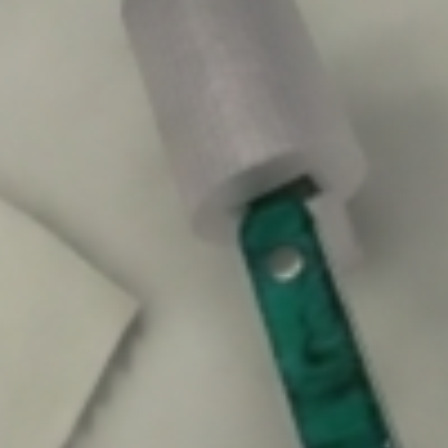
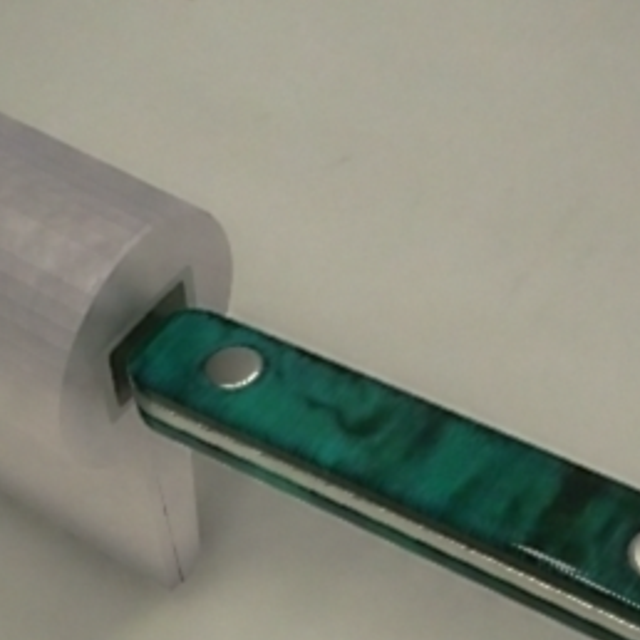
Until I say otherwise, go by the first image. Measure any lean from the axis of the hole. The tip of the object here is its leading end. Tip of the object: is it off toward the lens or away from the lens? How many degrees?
Away from the lens, 6°

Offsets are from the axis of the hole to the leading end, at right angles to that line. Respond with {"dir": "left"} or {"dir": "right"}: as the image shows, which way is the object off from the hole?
{"dir": "left"}
